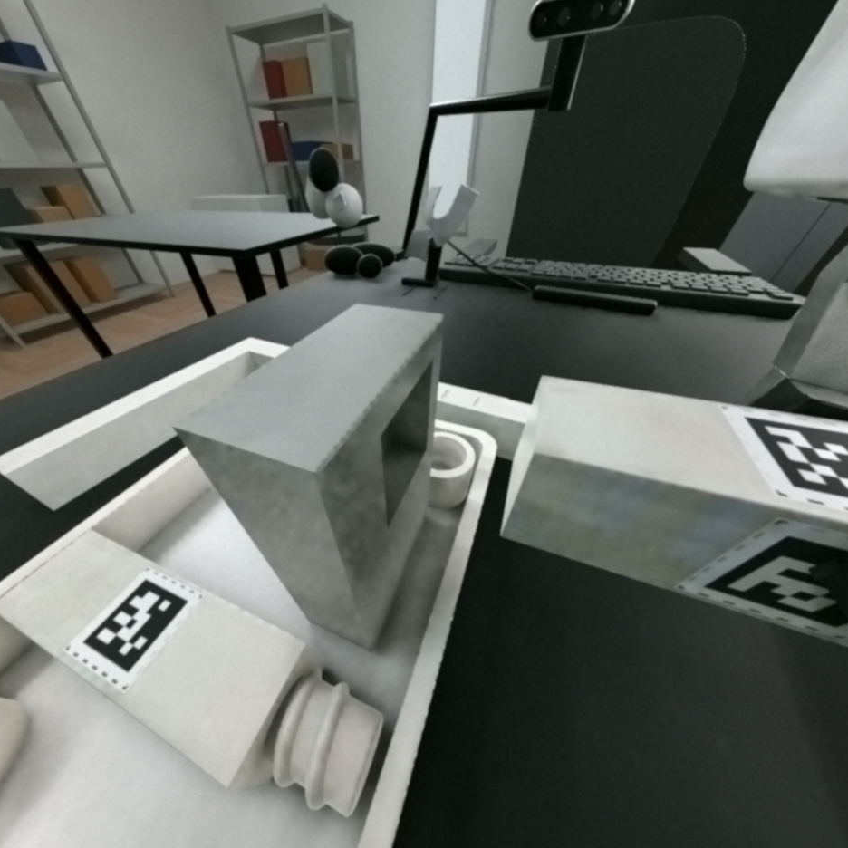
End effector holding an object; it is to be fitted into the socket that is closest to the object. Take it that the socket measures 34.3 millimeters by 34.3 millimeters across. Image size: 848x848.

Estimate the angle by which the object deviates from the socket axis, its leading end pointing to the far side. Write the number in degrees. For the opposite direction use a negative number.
1
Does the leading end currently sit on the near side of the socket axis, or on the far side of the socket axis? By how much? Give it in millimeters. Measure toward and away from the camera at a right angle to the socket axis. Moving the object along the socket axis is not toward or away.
1.9 mm to the far side
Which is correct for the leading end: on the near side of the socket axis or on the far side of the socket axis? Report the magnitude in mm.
1.9 mm to the far side
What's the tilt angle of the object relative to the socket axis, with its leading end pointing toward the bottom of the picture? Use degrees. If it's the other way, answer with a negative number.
1
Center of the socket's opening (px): (410, 444)
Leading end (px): (520, 456)
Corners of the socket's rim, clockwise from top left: (432, 358), (426, 449), (387, 529), (380, 435)
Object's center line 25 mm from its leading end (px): (636, 483)
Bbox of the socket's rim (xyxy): [380, 358, 432, 529]
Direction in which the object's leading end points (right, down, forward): [-0.92, -0.24, 0.30]
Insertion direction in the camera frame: [-0.92, -0.25, 0.29]
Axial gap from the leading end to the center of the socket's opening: 28.3 mm
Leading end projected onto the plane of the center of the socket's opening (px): (415, 430)
